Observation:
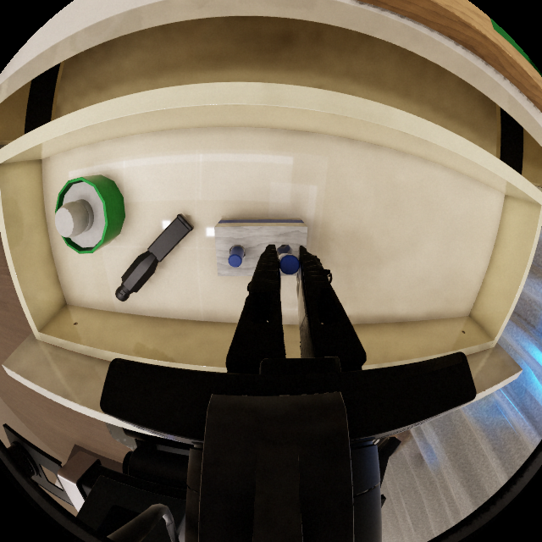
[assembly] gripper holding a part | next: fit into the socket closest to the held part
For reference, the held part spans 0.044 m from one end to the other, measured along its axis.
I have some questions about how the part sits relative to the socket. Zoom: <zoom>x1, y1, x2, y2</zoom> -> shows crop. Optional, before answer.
<zoom>220, 210, 320, 310</zoom>
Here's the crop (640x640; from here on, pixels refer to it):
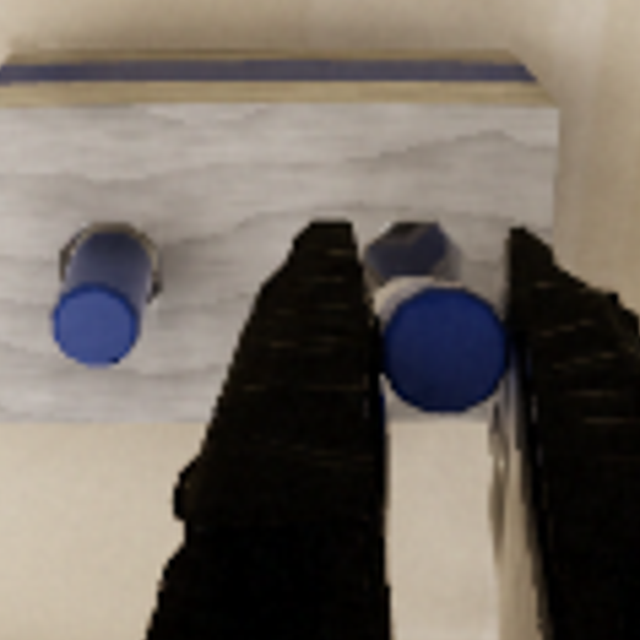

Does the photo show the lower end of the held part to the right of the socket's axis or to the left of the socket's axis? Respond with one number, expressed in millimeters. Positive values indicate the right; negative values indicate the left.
-1.7

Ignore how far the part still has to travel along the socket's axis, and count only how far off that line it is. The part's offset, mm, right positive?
-1.7 mm

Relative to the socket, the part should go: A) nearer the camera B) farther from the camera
B

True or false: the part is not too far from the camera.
True

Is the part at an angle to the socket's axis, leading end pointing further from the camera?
yes

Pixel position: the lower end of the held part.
(410, 323)

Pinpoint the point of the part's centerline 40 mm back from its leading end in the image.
(441, 347)

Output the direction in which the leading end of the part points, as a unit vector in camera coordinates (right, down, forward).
[0.00, -0.09, 1.00]

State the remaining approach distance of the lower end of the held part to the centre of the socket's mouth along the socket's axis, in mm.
17.1 mm

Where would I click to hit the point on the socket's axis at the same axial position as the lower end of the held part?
(430, 327)

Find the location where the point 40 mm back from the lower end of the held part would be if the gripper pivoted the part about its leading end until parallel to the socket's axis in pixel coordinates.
(463, 527)

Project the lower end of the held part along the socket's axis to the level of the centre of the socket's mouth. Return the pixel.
(395, 265)
